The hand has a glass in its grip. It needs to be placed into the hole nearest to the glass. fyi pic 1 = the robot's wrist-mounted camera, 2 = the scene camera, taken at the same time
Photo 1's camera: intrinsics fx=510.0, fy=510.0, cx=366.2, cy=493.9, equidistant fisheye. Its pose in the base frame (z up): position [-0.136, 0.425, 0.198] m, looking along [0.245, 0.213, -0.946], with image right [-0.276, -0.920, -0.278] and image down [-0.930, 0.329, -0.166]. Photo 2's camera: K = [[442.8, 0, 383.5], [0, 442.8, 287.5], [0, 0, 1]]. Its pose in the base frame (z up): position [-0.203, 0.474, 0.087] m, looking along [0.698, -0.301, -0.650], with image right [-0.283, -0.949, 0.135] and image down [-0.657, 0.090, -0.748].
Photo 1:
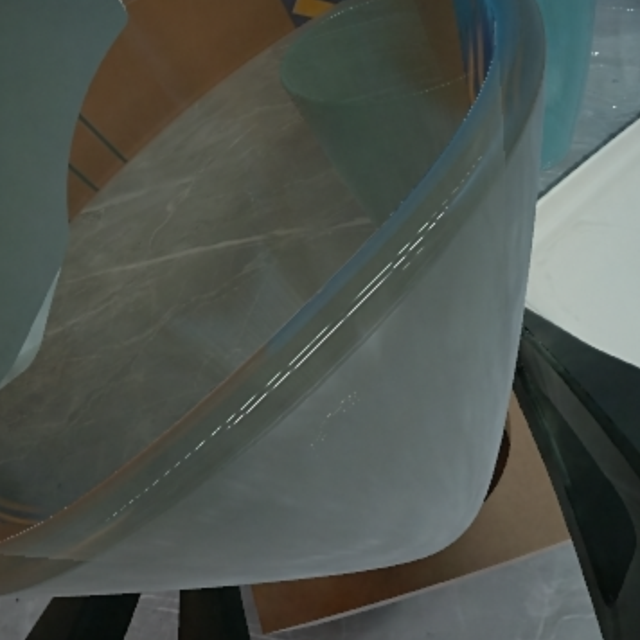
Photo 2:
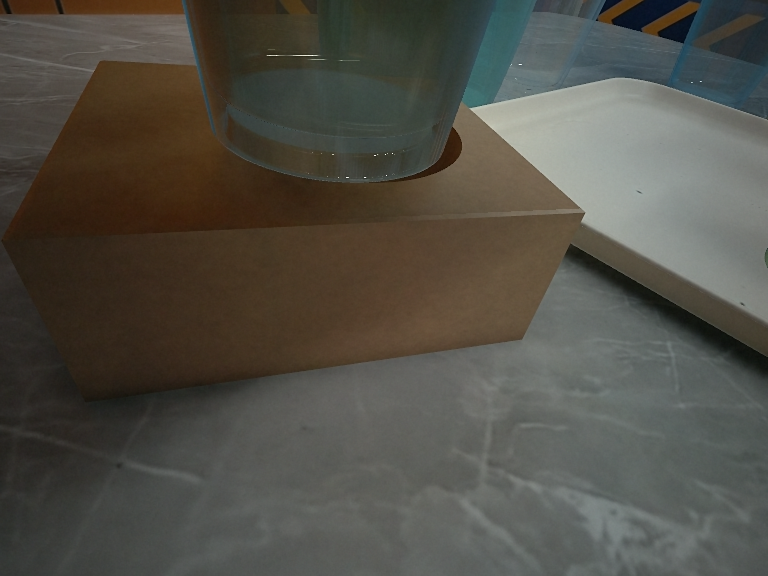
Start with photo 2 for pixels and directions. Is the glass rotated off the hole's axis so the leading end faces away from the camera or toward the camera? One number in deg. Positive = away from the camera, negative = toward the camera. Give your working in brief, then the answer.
If it were straight, the glass would be seen about 68° from end-on
It's seen about 69° from end-on
Its tail end leans 69 - 68 = 1° away from the camera, so its leading end points toward the camera
Final answer: -1
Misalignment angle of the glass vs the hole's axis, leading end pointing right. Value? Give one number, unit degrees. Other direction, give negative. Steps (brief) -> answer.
Leading end at (331, 132)
20 mm back along its center line: (337, 48)
If it were straight, that would be at (336, 48)
The difference has a component of 0.7 px right
At about 4.31 px/mm, that's 0.7 / 4.31 = 0.2 mm
Its tail end leans asin(0.2 / 20) = 1° that way, so its leading end points left
Final answer: -1
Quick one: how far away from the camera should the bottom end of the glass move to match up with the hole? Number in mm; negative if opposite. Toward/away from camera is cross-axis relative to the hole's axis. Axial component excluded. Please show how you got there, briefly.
Photo 2: leading end at (331, 132), hole at (344, 124)
Photo 1: leading end at (397, 470), hole at (406, 433)
Let g be the gap along the axis, d the offset away from photo 2's camera, and s the offset to the right in photo 2
s ≈ -3.3 mm
In photo 2 it looks -2.3 mm out along the axis: 0.93 g + 0.36 d = -2.3
In photo 1 it looks -7.9 mm out along the axis: 0.35 g + 0.81 d - 0.48 s = -7.9
Solving: g = 2.5 mm, d = -12.8 mm
Final answer: 12.8
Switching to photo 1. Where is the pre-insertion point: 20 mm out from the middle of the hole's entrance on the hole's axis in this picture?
(392, 415)
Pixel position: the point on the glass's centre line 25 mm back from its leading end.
(378, 449)
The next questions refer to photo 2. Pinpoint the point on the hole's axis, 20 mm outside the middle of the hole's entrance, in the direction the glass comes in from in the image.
(350, 48)
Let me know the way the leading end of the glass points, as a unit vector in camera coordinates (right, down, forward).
[-0.14, 0.76, 0.63]
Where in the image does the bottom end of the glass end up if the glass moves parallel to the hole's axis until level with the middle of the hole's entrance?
(331, 140)
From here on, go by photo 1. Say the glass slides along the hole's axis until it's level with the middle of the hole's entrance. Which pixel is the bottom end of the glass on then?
(399, 471)
